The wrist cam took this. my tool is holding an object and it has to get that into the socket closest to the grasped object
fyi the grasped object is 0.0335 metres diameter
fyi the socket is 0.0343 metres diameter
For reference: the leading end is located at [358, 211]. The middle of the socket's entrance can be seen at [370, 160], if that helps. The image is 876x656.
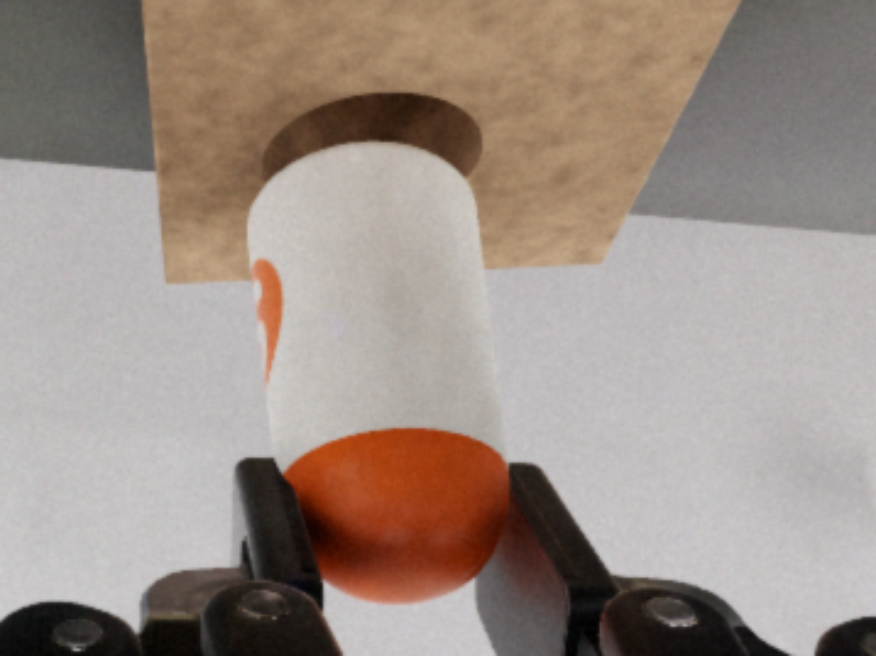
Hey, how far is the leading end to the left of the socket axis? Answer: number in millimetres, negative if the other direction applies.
2.8
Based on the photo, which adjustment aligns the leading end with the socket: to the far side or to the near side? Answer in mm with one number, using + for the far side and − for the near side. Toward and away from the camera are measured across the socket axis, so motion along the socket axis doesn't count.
5.8
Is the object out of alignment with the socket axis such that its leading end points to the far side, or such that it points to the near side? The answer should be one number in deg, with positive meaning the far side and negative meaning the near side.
9
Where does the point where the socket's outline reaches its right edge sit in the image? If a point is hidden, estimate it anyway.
[482, 144]
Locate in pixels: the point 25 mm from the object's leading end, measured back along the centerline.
[375, 348]
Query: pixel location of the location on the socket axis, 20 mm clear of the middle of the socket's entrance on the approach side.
[384, 270]
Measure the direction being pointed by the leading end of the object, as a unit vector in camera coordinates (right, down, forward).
[0.01, -0.81, 0.59]
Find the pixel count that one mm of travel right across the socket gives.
6.5
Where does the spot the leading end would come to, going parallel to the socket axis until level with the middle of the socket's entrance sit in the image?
[350, 141]
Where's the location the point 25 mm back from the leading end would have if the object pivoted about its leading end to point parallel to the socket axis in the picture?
[376, 362]
